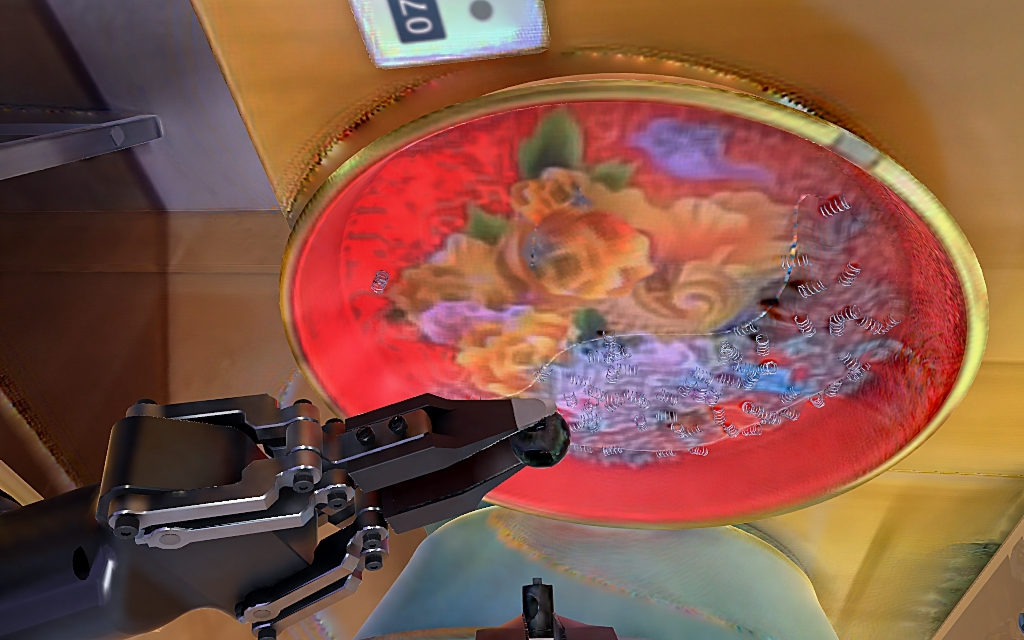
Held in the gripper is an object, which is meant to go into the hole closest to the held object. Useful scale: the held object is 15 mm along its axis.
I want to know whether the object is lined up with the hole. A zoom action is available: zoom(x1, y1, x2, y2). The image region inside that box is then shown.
zoom(470, 310, 800, 640)
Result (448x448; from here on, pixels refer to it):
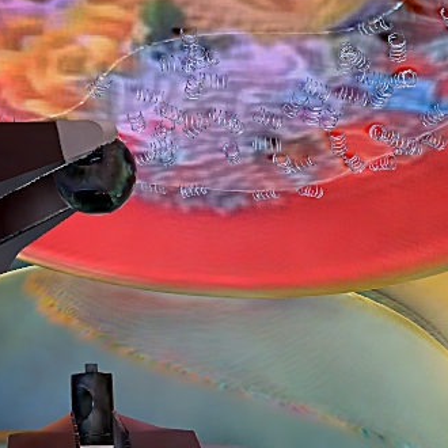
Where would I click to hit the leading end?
(91, 364)
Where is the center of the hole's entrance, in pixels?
(92, 200)
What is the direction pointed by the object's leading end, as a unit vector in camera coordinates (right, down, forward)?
[-0.03, -0.90, 0.43]
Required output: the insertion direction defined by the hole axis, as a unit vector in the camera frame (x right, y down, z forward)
[0.12, -0.76, 0.63]
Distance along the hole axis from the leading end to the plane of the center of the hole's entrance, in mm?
35 mm
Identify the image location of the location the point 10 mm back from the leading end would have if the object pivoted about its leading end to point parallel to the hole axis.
(85, 414)
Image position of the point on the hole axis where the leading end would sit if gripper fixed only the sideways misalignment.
(73, 357)
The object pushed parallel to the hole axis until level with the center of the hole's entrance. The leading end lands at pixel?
(108, 207)
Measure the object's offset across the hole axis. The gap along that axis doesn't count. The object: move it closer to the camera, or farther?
Closer
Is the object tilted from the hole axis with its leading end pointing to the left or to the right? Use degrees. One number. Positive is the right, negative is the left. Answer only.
-8.8
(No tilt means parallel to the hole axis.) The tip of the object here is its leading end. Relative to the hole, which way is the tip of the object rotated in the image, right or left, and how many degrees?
Left, 8.8 degrees
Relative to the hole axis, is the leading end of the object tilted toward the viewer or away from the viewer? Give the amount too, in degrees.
Toward, 14.4°
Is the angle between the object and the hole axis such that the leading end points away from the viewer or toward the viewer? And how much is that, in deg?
Toward, 14.4°
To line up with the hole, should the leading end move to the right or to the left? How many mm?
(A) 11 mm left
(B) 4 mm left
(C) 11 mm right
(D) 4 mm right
B
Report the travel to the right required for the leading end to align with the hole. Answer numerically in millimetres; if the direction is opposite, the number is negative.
-4
